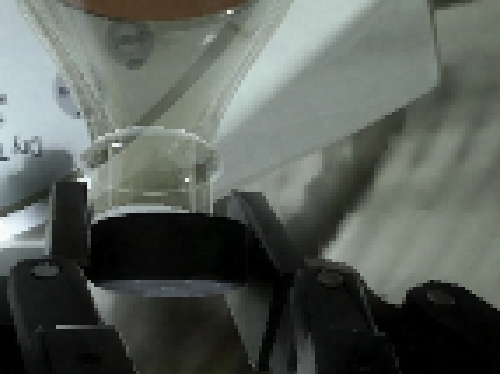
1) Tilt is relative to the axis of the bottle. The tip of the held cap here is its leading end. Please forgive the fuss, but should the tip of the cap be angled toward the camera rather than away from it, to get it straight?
No
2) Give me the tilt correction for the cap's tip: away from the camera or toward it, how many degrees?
Away from the camera, 4°
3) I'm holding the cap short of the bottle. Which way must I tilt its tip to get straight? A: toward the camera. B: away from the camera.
B
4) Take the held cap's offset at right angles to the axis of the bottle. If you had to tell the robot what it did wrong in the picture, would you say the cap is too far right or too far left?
I'd say it's too far right.
